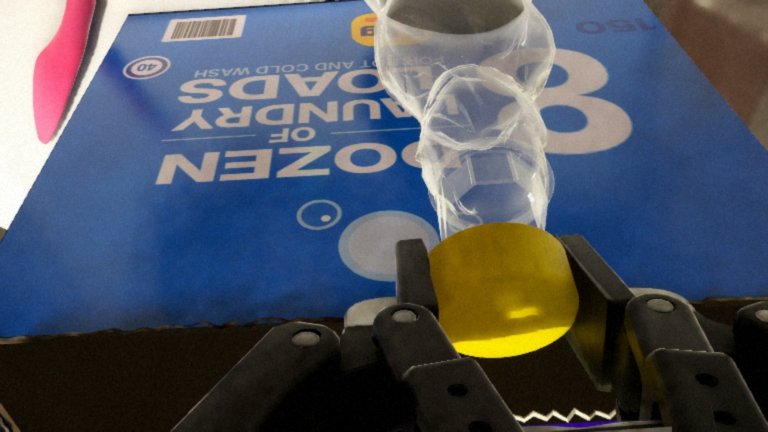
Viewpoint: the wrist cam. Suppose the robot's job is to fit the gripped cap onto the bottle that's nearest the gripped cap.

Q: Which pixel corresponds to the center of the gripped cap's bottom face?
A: (493, 268)

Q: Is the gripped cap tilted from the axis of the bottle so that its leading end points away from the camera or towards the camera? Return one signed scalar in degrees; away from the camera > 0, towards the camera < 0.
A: -7

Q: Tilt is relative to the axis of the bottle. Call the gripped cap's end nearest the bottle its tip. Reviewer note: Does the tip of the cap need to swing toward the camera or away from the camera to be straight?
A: The tip needs to swing 7° away from the camera.

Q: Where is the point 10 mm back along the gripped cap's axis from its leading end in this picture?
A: (500, 302)

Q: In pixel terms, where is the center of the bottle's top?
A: (493, 221)

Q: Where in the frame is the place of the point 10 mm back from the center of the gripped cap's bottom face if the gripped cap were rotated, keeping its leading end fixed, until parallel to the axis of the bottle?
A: (499, 299)

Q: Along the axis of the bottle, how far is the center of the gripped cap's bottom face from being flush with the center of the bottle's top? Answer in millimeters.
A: 21 mm

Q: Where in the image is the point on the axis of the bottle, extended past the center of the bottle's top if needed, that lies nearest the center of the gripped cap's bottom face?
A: (506, 276)

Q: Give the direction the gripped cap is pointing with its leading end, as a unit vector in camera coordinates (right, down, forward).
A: [-0.06, -0.74, 0.67]

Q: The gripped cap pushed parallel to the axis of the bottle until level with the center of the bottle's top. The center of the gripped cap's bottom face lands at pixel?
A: (481, 213)

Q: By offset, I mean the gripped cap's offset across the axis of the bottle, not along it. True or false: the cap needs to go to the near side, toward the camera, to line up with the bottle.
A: False

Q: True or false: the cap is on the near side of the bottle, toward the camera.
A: True

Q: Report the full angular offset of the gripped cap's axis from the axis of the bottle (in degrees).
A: 7
